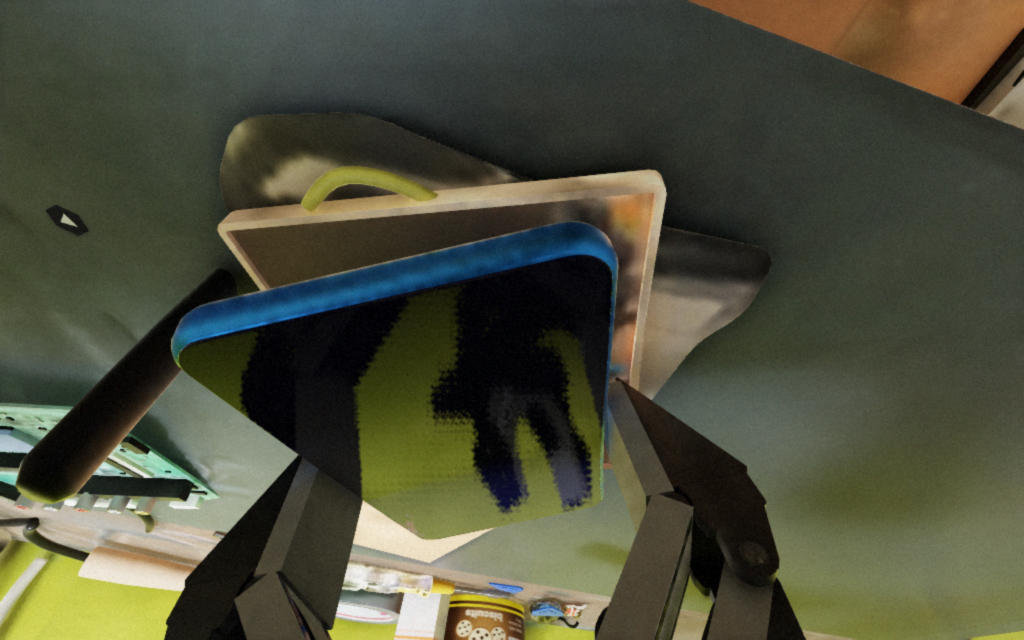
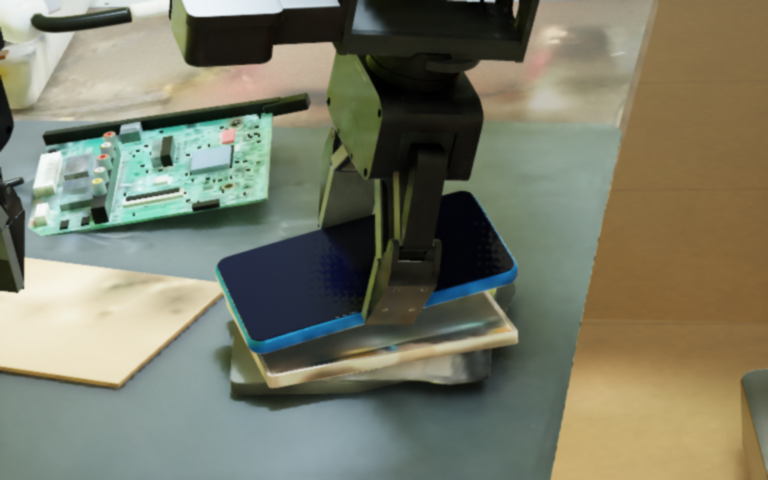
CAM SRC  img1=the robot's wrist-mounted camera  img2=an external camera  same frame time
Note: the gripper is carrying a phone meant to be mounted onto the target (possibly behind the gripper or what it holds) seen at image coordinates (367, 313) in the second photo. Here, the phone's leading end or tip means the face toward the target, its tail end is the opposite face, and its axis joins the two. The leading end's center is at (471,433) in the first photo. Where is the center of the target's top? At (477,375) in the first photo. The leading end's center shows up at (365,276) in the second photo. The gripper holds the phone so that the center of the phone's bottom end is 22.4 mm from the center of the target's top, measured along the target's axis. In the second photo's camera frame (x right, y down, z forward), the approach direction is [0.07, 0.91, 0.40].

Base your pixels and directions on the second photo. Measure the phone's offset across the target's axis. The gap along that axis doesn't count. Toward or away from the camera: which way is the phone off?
Toward the camera
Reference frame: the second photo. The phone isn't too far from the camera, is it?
No, it isn't.
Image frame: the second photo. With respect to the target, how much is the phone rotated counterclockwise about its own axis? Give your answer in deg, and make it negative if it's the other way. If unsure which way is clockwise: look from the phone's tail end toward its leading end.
0
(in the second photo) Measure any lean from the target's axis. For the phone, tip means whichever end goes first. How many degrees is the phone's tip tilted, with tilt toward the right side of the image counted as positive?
3°
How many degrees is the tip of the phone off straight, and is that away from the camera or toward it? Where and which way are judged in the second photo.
13°, away from the camera
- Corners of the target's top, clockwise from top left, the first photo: (225,227), (654,188), (628,464), (394,461)
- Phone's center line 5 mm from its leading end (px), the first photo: (473,449)
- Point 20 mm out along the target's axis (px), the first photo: (468,427)
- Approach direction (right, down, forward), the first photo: [0.08, -0.71, 0.70]
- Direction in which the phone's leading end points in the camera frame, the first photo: [-0.15, -0.76, 0.64]
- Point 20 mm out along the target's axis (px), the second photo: (364,279)
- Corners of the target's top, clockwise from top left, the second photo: (229,295), (455,255), (514,332), (271,378)
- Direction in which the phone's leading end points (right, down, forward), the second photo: [0.12, 0.79, 0.60]
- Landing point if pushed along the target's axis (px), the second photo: (368,315)
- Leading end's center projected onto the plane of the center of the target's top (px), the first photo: (481,374)
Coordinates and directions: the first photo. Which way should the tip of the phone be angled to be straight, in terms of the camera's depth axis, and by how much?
Away from the camera, 2°
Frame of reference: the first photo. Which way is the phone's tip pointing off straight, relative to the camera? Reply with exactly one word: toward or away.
toward
